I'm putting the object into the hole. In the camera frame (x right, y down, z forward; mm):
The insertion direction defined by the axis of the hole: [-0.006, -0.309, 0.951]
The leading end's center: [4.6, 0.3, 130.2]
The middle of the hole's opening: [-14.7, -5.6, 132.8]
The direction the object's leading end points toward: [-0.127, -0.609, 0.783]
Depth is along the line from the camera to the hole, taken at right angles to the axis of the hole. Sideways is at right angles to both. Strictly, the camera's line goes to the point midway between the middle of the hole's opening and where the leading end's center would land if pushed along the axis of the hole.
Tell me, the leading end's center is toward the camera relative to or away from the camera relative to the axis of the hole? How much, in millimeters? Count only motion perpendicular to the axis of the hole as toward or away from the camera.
2.6 mm away

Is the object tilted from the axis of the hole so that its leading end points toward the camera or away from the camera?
toward

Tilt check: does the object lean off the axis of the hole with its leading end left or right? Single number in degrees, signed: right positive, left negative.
-9.1

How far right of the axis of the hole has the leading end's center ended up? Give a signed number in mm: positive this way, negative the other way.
19.7
